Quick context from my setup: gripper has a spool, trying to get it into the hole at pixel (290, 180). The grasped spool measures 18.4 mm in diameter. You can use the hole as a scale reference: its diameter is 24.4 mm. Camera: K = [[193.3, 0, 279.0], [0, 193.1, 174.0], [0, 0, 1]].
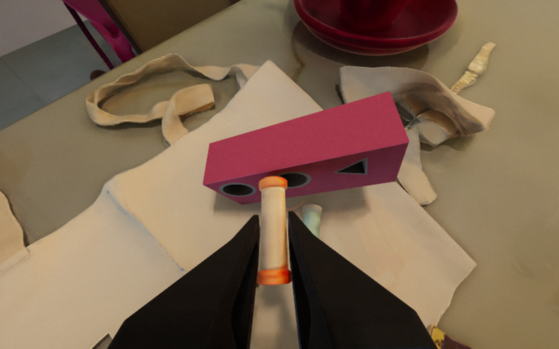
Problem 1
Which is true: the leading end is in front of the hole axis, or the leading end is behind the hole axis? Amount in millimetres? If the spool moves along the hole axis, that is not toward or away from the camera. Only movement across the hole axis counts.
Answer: 17 mm in front

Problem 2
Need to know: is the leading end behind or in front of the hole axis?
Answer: in front
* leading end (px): (273, 180)
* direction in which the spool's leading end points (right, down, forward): [-0.03, -0.91, 0.42]
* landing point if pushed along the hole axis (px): (272, 170)
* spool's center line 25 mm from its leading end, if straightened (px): (273, 219)
